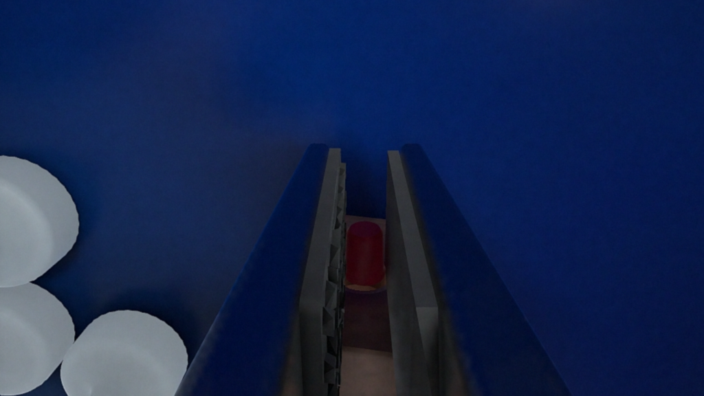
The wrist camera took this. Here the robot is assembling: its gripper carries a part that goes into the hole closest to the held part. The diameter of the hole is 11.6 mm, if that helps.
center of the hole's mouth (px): [361, 275]
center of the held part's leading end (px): [364, 273]
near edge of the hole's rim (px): [360, 290]
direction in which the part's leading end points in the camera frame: [0.00, 0.89, 0.45]
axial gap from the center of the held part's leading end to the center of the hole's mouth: 5.4 mm
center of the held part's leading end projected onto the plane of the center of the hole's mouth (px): [362, 296]
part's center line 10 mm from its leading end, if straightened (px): [368, 227]
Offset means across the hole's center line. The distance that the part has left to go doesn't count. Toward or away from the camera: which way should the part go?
Away from the camera
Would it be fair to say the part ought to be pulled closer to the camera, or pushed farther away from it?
pushed
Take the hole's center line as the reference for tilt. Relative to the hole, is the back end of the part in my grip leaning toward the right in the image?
No
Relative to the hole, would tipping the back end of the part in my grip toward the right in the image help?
Yes
